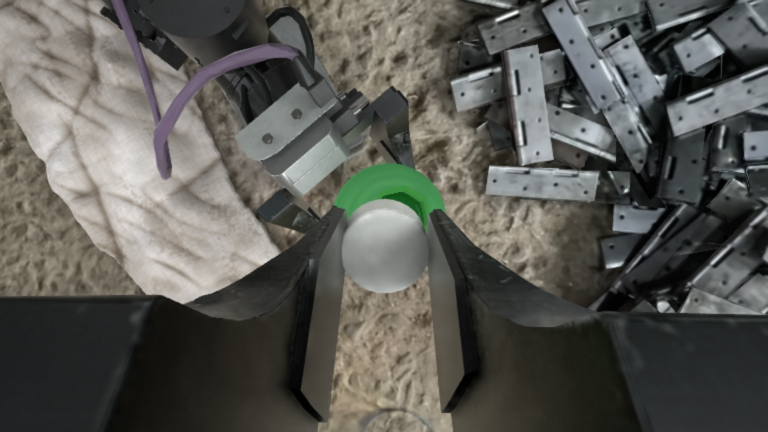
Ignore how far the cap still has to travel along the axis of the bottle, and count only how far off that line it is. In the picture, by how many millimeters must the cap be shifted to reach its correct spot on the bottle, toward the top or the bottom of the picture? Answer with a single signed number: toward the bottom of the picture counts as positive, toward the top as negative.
-8 mm

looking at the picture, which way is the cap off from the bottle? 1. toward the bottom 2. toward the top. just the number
1

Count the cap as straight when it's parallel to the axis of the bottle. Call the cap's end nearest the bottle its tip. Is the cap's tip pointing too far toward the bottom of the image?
No

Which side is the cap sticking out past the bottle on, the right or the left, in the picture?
left

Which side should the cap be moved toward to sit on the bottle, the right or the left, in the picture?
right
